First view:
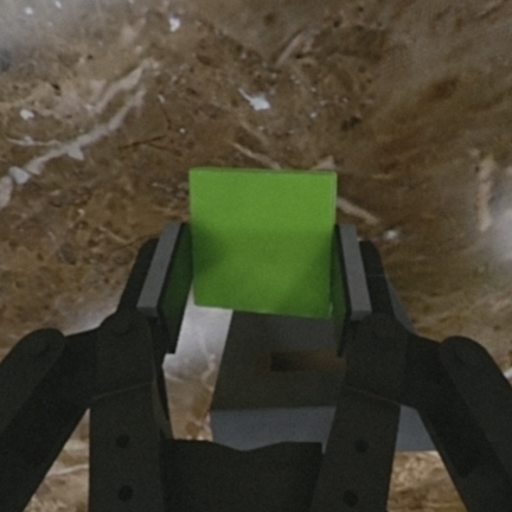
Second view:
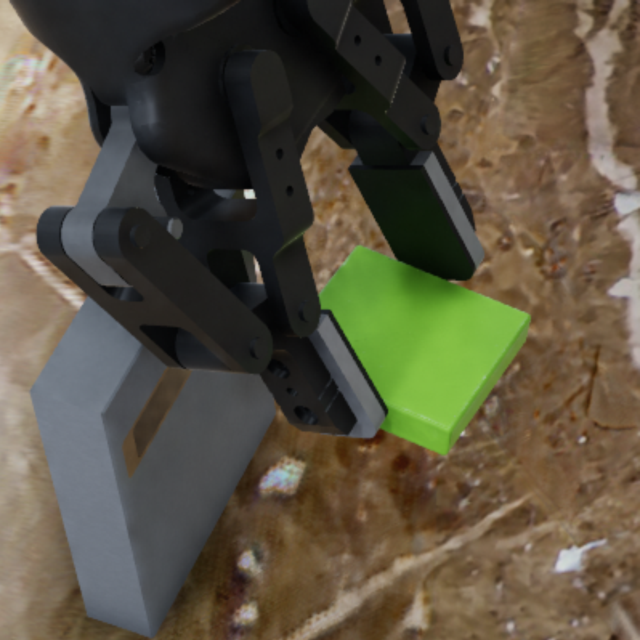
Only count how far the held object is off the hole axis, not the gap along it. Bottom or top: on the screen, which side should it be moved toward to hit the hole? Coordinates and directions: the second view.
bottom
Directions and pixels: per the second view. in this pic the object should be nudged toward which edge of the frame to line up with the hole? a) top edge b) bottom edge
b
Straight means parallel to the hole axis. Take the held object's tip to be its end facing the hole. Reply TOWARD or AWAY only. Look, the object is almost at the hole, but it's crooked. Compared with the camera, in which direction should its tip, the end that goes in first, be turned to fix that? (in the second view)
AWAY
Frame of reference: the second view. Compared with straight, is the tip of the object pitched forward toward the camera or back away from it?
The tip is pitched forward toward the camera.
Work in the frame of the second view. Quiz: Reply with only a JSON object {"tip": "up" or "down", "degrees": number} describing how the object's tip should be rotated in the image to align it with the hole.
{"tip": "down", "degrees": 6.8}
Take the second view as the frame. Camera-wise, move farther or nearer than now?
Nearer
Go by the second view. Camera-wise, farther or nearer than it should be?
Farther
